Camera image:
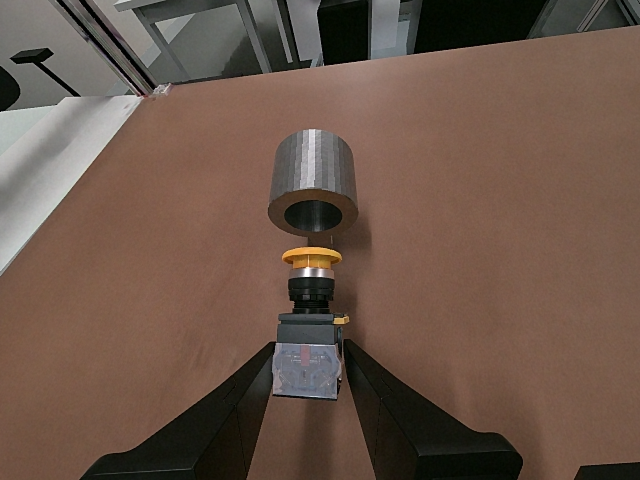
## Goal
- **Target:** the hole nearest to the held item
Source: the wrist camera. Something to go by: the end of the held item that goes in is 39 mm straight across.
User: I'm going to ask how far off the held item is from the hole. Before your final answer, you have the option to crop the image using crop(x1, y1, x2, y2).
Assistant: crop(210, 170, 500, 460)
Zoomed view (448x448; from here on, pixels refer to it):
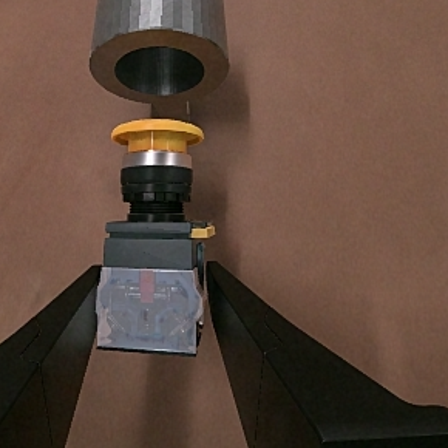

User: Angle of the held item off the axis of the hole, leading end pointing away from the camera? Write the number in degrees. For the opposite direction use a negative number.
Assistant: -8

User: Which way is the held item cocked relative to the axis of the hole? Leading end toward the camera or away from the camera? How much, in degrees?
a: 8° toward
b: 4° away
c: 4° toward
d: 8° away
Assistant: a

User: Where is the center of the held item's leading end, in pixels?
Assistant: (157,126)

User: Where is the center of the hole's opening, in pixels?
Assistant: (159,73)

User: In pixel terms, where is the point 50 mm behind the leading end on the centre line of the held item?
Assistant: (156,252)

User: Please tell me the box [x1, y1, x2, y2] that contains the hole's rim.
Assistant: [114, 46, 204, 95]

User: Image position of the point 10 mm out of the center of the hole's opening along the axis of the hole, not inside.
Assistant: (159,92)

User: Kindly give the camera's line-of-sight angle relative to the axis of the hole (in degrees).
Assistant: 58°

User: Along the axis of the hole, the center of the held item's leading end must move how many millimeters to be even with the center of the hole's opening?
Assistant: 26.8 mm

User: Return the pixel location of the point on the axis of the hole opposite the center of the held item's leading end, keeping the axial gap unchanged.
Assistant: (158,126)

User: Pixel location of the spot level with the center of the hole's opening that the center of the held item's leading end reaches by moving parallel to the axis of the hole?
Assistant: (158,74)
